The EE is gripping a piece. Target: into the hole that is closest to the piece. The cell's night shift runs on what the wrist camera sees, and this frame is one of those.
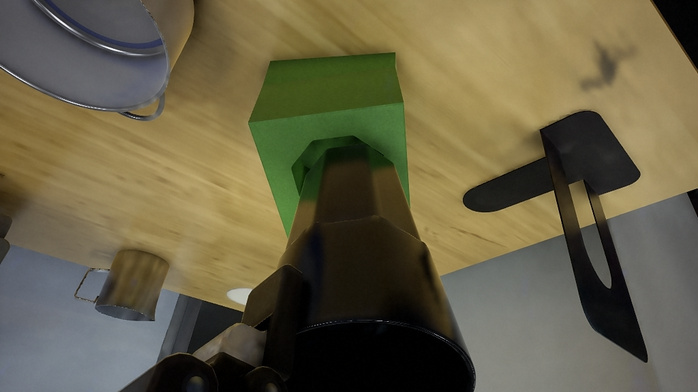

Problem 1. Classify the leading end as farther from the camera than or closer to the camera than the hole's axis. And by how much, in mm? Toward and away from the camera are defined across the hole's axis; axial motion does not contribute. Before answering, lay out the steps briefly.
Leading end at (352, 183), hole at (340, 177)
Gap along the axis ≈ 14.7 mm
Pushed straight in, it lands at (351, 169)
Its miss has a component of 8.4 px closer to the camera
Scale that way ≈ 1.27 px/mm
Offset = 8.4 / 1.27 = 6.6 mm
Final answer: 6.6 mm closer

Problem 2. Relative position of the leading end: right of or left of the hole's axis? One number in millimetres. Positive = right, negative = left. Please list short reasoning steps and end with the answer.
Leading end at (352, 183), hole at (340, 177)
Gap along the axis ≈ 14.7 mm
Pushed straight in, it lands at (351, 169)
Its miss has a component of 11.3 px right
Scale that way ≈ 1.58 px/mm
Offset = 11.3 / 1.58 = 7.2 mm
Final answer: 7.2

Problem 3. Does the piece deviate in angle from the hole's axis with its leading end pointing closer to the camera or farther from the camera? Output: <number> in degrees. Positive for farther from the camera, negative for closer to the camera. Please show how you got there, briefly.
If it were straight, the piece would be seen about 38° from end-on
It's seen about 33° from end-on
Its tail end leans 38 - 33 = 5° closer to the camera, so its leading end points farther from the camera
Final answer: 5
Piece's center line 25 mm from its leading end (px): (353, 207)
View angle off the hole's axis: 37°
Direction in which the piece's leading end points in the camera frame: [-0.01, -0.57, 0.82]
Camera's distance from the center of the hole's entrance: 25.4 cm
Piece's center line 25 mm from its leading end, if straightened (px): (352, 210)
